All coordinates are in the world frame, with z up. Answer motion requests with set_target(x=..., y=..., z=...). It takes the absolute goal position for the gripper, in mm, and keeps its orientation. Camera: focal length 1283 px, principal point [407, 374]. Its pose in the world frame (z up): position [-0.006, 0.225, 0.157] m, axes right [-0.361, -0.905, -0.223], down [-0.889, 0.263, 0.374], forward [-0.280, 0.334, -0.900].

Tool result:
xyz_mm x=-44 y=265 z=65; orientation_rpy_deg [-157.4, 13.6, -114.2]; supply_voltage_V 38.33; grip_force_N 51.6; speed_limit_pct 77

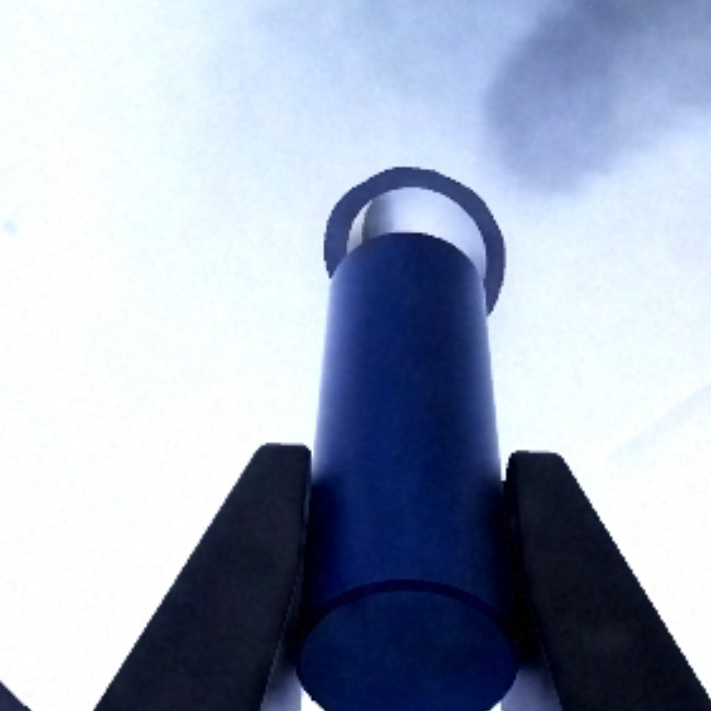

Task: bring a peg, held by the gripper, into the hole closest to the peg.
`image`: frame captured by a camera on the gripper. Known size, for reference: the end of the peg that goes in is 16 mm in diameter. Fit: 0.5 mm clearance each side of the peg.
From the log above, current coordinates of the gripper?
x=-44 y=265 z=65
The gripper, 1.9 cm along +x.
set_target(x=-25, y=265, z=65)
